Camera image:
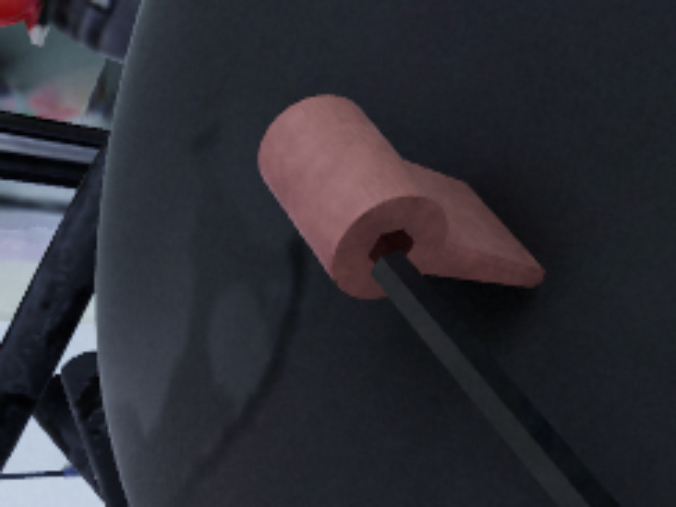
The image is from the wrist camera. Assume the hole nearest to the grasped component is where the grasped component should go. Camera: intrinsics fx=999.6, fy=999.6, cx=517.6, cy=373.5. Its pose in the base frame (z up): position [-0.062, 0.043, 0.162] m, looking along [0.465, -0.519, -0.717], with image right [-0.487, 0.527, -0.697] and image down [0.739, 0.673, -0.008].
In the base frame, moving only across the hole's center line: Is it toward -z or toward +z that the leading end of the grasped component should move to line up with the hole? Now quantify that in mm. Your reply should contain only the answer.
2.8 mm -z
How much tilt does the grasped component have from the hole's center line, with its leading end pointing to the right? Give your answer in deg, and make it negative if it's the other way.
-2
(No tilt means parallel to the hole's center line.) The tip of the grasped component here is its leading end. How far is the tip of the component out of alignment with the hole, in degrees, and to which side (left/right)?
2 degrees, left
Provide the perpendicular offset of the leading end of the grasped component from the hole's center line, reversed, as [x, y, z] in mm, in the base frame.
[0.0, 0.0, -2.8]
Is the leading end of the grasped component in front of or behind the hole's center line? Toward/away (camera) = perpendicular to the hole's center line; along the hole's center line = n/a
in front
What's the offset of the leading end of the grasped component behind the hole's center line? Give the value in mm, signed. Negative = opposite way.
-2.3
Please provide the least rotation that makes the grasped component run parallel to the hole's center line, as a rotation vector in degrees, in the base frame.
[2, 0, -1]
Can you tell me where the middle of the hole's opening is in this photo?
[391, 249]
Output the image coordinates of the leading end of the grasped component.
[389, 267]
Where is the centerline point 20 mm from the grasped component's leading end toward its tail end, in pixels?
[477, 373]
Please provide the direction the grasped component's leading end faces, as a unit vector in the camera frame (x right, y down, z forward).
[-0.56, -0.65, 0.51]
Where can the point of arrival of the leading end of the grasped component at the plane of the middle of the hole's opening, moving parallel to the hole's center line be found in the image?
[374, 246]
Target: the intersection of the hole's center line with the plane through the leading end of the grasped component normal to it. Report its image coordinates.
[407, 269]
